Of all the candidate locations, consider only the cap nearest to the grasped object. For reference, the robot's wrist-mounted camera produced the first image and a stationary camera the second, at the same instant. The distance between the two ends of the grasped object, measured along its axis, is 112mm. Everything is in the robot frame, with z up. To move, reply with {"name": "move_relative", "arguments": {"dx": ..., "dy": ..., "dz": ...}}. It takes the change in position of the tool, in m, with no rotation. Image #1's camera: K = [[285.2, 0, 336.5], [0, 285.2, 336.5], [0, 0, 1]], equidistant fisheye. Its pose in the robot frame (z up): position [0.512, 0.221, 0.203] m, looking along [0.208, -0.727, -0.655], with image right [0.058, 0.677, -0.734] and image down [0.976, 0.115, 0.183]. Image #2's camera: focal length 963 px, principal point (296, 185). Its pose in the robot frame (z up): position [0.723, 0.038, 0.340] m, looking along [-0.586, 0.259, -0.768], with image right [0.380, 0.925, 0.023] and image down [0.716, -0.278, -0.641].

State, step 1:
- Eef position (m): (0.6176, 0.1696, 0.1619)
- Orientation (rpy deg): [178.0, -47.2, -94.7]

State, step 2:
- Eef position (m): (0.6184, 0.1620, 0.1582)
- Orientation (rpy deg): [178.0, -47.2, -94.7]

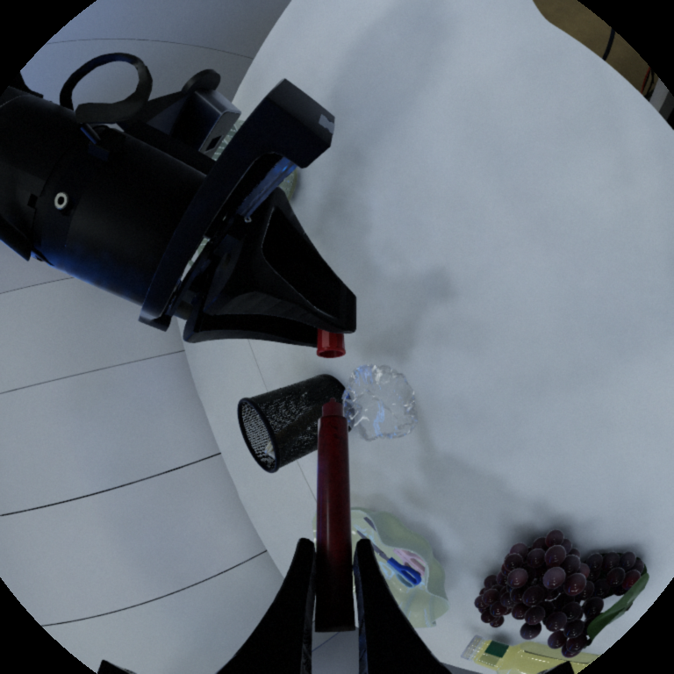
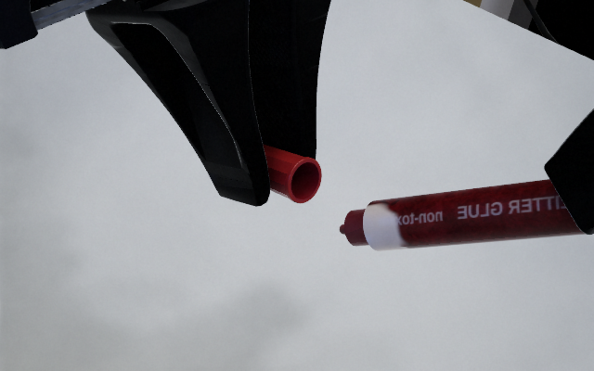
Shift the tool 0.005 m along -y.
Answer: {"name": "move_relative", "arguments": {"dx": 0.0000, "dy": -0.0050, "dz": 0.0000}}
